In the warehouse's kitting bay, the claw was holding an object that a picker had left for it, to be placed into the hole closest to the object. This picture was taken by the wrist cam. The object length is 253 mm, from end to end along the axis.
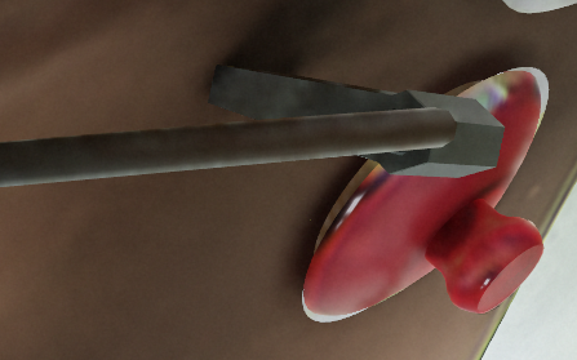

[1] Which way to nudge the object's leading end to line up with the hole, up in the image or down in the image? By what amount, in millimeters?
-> Down, 1.6 mm
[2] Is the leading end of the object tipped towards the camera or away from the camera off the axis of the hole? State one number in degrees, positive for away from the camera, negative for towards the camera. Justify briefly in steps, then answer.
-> If it were straight, the object would be seen about 23° from end-on
It's seen about 22° from end-on
Its rear end leans 23 - 22 = 1° towards the camera, so its leading end points away from the camera
Answer: +1
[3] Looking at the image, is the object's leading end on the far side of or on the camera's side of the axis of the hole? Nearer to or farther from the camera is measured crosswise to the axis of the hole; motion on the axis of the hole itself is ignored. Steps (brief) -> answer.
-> Leading end at (442, 126), hole at (397, 131)
Gap along the axis ≈ 1.3 mm
Pushed straight in, it lands at (445, 127)
Its miss has a component of 47.6 px towards the camera
Scale that way ≈ 5.75 px/mm
Offset = 47.6 / 5.75 = 8.3 mm
Answer: Camera's side
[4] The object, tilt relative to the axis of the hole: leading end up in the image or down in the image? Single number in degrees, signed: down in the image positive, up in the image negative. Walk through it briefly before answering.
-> Leading end at (442, 126)
50 mm back along its center line: (306, 139)
If it were straight, that would be at (301, 112)
The difference has a component of 26.9 px down in the image
At about 7.05 px/mm, that's 26.9 / 7.05 = 3.8 mm
Its rear end leans asin(3.8 / 50) = 4° that way, so its leading end points up in the image
Answer: -4
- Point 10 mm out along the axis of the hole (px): (372, 129)
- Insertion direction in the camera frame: [0.64, 0.13, 0.76]
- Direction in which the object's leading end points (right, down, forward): [0.63, 0.05, 0.78]
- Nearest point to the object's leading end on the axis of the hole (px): (394, 131)
